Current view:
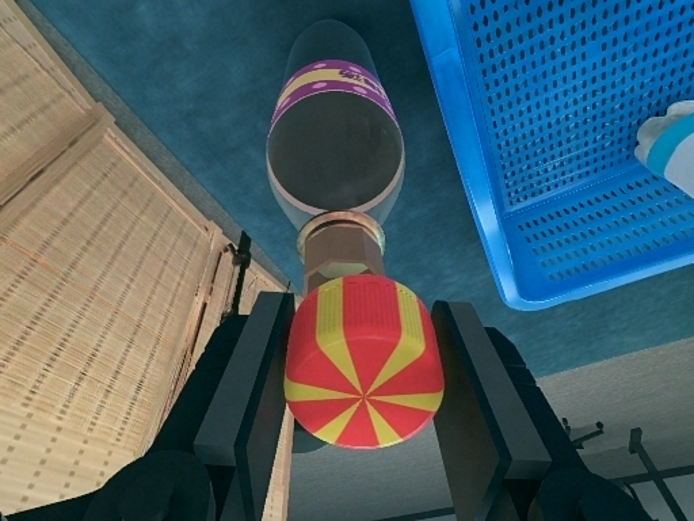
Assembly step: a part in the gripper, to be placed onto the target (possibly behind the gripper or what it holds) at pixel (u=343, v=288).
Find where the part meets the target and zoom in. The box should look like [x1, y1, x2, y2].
[190, 110, 580, 500]
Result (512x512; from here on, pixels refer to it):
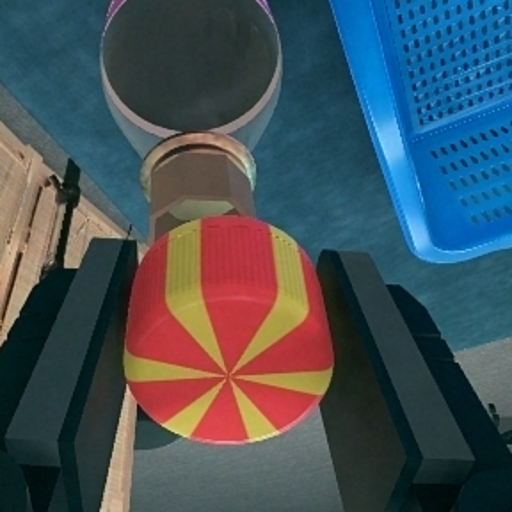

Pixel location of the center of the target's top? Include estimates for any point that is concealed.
(201, 233)

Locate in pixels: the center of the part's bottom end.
(225, 296)

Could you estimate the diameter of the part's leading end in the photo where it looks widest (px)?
184 px

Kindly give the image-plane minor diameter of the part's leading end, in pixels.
151 px

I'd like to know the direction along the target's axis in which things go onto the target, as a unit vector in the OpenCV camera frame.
[-0.05, -0.69, 0.72]

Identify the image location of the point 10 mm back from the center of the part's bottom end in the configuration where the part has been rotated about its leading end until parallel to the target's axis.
(230, 350)

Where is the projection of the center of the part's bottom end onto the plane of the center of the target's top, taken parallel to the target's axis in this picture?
(215, 192)

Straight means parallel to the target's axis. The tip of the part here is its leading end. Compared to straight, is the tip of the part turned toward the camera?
No

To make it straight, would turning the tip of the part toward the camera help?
Yes

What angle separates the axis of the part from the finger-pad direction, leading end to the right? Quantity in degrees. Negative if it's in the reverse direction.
0.0

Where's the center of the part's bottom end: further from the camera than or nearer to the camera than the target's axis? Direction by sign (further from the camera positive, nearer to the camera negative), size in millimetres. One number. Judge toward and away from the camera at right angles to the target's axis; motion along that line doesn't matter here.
-12.8

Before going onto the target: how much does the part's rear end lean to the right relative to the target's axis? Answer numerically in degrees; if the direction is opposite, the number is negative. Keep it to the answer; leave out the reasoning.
-2.4

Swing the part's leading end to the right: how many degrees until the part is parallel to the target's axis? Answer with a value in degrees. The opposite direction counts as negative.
-2.4
